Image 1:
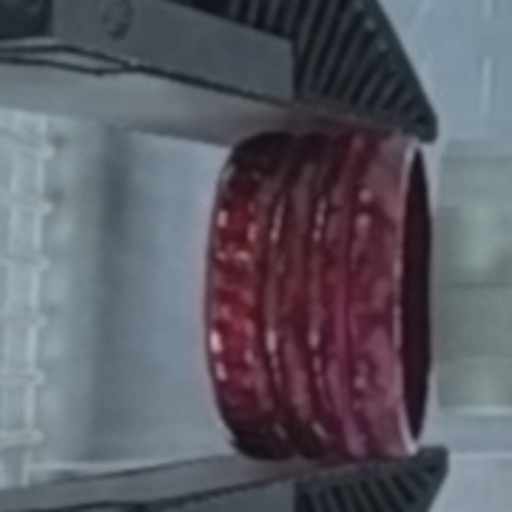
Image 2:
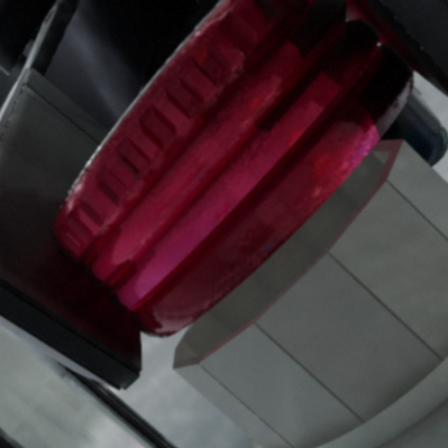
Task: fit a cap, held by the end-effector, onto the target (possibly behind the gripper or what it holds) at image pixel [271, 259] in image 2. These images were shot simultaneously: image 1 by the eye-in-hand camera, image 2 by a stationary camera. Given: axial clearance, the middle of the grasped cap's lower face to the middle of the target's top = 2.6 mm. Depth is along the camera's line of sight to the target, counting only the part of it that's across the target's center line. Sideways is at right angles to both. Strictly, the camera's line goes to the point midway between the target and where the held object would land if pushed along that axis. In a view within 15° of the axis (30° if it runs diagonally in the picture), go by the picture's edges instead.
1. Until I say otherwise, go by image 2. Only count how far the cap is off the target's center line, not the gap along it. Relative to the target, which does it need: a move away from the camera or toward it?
toward
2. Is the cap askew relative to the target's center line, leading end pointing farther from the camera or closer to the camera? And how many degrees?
1.2 deg closer
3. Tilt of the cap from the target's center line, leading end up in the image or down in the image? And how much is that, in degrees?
1.2 deg down
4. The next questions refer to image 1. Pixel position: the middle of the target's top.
x=447, y=277
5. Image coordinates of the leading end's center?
x=420, y=294
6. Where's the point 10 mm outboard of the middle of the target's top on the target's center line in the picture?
x=358, y=277
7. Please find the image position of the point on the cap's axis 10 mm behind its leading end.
x=328, y=295
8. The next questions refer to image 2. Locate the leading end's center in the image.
x=270, y=223
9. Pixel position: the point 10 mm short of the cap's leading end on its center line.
x=208, y=163
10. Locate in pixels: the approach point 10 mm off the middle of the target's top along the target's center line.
x=208, y=200
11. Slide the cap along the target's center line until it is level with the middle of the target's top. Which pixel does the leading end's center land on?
x=286, y=238
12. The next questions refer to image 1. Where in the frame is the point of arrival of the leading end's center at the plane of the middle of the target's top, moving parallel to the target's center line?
x=444, y=294
